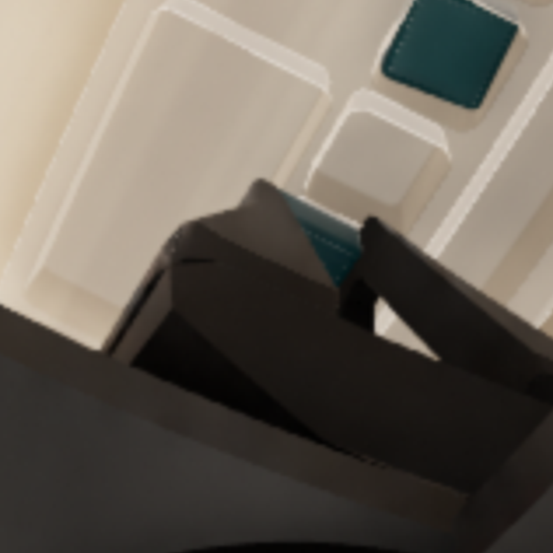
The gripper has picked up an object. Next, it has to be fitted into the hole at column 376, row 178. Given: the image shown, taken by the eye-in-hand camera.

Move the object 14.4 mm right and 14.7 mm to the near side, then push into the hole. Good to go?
Not yet. Swing the object's tail end 4° left, pivoting on its leading end. Roll it 3° counterclockwise, as seen from its tail end. Then make that move, and slide it straight in.

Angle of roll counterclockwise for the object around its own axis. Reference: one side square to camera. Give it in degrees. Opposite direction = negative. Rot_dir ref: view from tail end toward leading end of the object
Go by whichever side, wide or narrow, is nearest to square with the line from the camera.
-27

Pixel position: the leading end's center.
(291, 242)

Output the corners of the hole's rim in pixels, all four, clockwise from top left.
(353, 103), (458, 156), (397, 247), (296, 198)

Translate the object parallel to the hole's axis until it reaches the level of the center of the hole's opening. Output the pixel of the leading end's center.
(293, 233)

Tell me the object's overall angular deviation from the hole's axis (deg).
4
